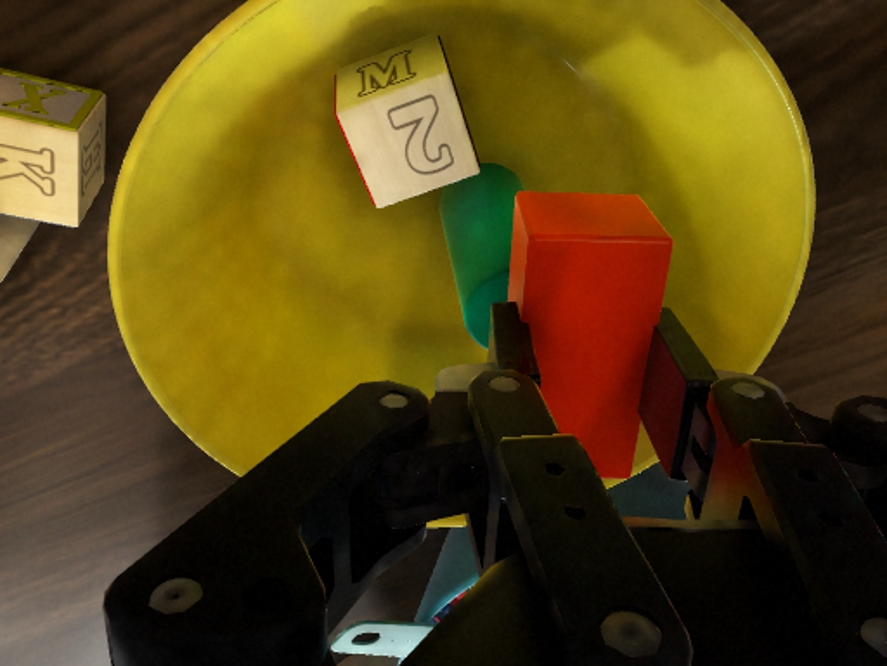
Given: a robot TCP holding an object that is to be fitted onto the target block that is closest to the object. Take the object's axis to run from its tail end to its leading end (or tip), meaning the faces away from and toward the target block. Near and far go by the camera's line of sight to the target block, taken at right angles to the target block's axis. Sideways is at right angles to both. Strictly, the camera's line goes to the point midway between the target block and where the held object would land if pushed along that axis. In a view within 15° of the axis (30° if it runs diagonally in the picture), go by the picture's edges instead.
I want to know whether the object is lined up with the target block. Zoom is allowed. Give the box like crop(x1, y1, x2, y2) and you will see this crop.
crop(410, 60, 750, 400)
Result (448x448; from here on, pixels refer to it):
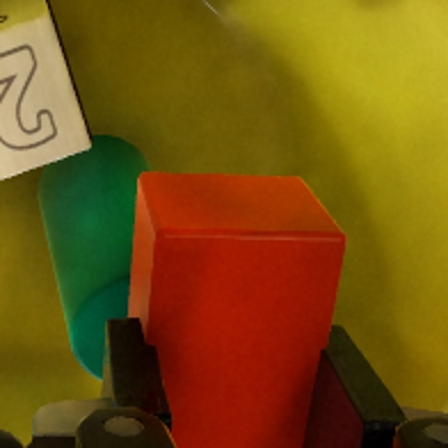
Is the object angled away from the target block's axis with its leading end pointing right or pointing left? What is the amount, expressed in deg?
right, 2°
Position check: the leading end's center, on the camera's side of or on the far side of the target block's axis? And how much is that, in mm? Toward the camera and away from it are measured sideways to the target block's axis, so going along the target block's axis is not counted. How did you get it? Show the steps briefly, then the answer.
Leading end at x=202, y=326, target block at x=141, y=333
Gap along the axis ≈ 8.2 mm
Pushed straight on, it lands at x=192, y=301
Its miss has a component of 12.2 px towards the camera
Scale that way ≈ 4.01 px/mm
Offset = 12.2 / 4.01 = 3.0 mm
Answer: camera's side, 3.0 mm
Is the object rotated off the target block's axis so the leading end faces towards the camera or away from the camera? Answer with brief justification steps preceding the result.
Leading end at x=202, y=326
20 mm back along its center line: x=219, y=377
If it were straight, that would be at x=229, y=393
The difference has a component of 17.4 px towards the camera
At about 4.31 px/mm, that's 17.4 / 4.31 = 4.0 mm
Its tail end leans asin(4.0 / 20) = 12° that way, so its leading end points away from the camera
Answer: away
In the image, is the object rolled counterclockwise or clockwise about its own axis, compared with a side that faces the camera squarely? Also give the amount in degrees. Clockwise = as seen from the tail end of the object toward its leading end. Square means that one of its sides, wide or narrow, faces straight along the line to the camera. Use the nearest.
clockwise, 22°
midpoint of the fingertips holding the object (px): x=214, y=376
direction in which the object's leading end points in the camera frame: [0.00, -0.47, 0.89]
